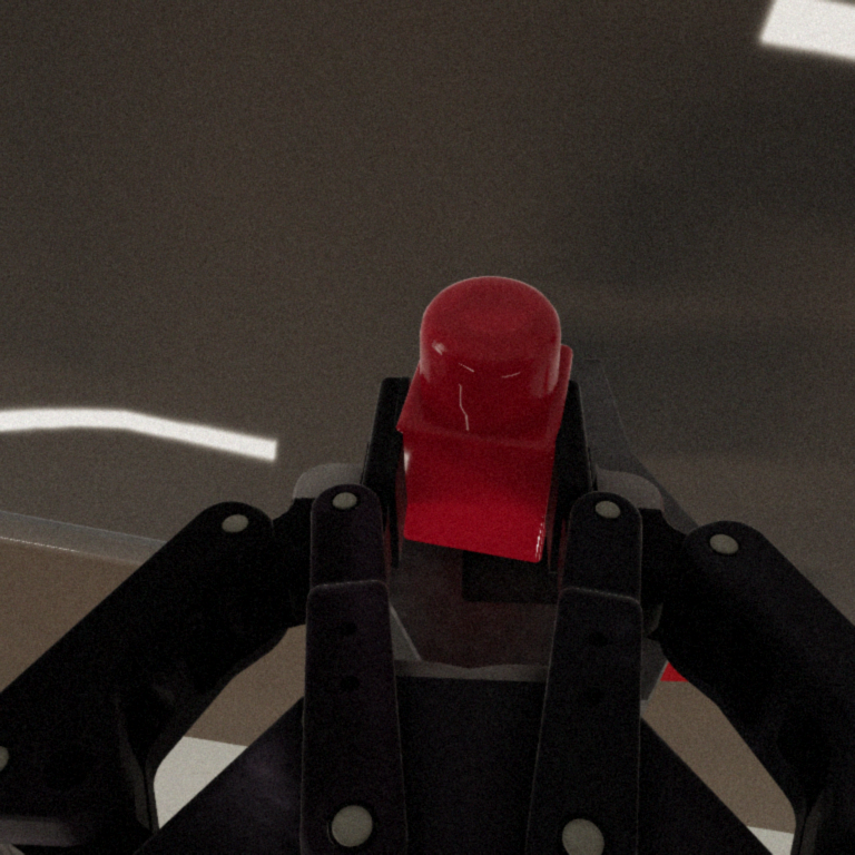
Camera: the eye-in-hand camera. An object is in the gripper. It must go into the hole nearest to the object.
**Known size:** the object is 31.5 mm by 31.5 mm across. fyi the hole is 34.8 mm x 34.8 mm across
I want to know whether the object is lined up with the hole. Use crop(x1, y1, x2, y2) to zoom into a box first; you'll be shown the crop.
crop(200, 230, 710, 740)
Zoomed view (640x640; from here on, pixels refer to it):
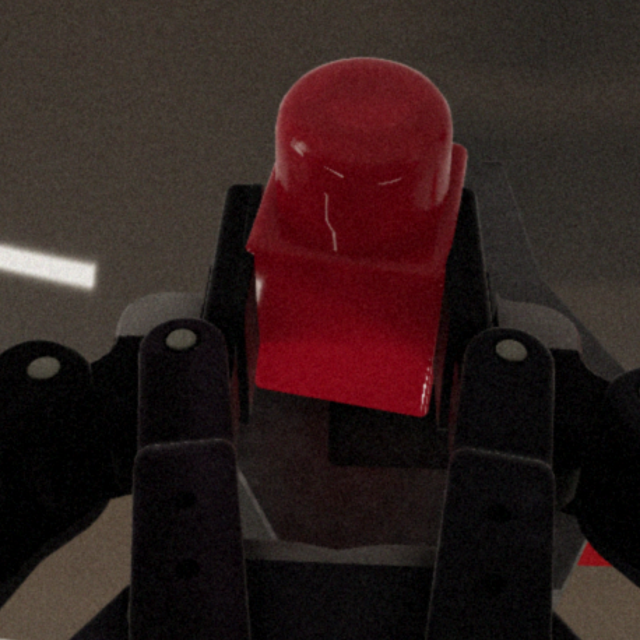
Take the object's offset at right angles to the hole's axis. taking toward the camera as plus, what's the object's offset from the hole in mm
-1.0 mm
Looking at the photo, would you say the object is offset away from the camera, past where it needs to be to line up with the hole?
Yes
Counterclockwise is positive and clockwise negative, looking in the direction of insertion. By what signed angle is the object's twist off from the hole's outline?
-10°
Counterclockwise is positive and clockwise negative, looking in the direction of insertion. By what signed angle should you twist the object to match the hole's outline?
+10°
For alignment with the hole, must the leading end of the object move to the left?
No
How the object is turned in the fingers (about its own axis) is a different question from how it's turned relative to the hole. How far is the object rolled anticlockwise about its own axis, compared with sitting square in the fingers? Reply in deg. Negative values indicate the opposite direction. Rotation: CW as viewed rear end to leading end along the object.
-10
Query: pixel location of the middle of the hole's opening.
(418, 390)
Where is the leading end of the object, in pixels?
(354, 334)
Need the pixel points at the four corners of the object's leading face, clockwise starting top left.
(292, 260), (448, 284), (426, 419), (253, 387)
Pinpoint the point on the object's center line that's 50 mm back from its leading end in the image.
(363, 134)
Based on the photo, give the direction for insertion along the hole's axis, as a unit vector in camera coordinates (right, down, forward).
[0.02, 0.67, 0.74]
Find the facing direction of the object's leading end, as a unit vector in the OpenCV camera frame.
[0.02, 0.67, 0.74]
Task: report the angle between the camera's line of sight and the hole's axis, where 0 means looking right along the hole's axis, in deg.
35 degrees
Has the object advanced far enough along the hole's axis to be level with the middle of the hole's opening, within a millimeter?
No
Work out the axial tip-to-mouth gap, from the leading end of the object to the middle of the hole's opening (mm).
14.7 mm
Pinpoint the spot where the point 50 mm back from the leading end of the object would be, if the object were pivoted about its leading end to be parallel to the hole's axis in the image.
(365, 134)
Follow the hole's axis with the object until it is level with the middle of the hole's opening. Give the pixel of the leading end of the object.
(352, 378)
